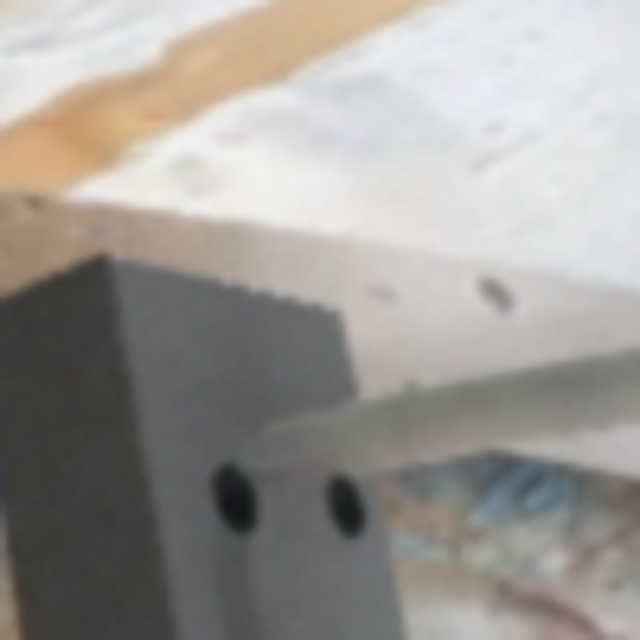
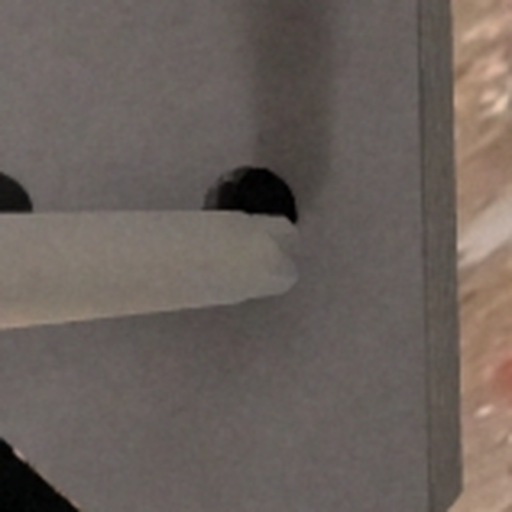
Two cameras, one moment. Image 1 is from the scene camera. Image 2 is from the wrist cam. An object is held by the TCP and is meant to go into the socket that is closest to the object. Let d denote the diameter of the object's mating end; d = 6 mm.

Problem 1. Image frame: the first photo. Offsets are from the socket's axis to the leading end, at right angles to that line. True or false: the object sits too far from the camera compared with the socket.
False

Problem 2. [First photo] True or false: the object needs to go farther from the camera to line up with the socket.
True

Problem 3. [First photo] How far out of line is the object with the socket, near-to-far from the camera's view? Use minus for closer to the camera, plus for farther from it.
-1.8 mm

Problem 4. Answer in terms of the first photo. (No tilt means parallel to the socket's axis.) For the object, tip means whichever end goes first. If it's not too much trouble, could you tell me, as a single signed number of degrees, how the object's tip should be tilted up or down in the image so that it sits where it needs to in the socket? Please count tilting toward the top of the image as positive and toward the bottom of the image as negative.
-5°

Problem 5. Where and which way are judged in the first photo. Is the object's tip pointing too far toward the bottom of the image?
No

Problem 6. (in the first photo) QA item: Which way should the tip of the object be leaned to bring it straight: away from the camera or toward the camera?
The tip should be leaned 5° away from the camera.

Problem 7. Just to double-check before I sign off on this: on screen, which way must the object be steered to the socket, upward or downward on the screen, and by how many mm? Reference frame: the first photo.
Downward, 3.0 mm

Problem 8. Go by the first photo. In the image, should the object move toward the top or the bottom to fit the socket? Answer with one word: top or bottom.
bottom

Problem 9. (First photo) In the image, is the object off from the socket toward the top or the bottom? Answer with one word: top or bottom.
top
